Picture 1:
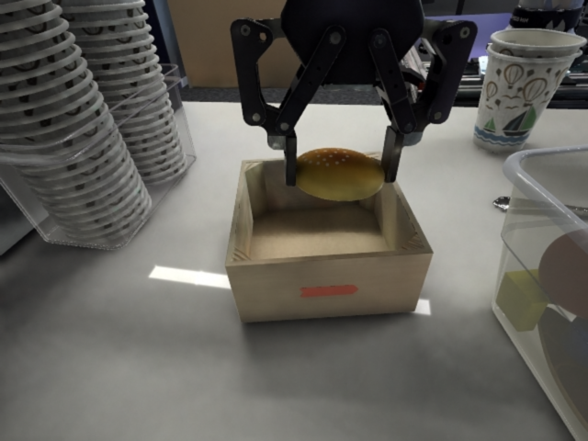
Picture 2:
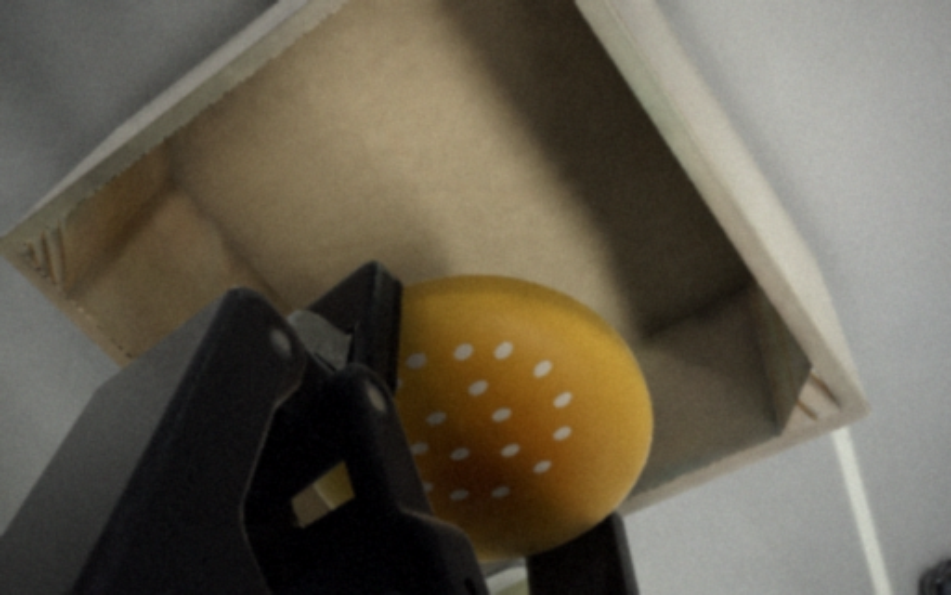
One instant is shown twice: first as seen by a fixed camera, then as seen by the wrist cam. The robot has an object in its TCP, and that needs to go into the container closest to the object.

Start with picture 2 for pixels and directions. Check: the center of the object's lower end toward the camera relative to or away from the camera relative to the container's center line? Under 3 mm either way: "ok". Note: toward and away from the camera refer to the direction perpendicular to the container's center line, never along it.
away

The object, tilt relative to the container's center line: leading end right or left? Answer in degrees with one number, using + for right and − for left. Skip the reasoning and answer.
-7

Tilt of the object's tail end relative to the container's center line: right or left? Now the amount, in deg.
right, 7°
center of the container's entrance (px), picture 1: [318, 197]
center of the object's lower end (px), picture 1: [336, 178]
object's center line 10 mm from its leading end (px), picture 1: [338, 166]
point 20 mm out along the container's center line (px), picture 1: [318, 175]
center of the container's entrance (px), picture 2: [427, 329]
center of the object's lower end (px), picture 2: [474, 413]
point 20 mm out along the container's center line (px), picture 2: [410, 389]
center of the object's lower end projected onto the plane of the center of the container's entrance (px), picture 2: [482, 370]
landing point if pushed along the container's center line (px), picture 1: [336, 193]

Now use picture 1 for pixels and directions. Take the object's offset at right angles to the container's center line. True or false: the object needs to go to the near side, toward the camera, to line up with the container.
True

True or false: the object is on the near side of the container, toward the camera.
False

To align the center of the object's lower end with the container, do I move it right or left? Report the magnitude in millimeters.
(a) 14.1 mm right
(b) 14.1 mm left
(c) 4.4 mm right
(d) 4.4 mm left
b

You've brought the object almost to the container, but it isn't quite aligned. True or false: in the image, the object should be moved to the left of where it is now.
True
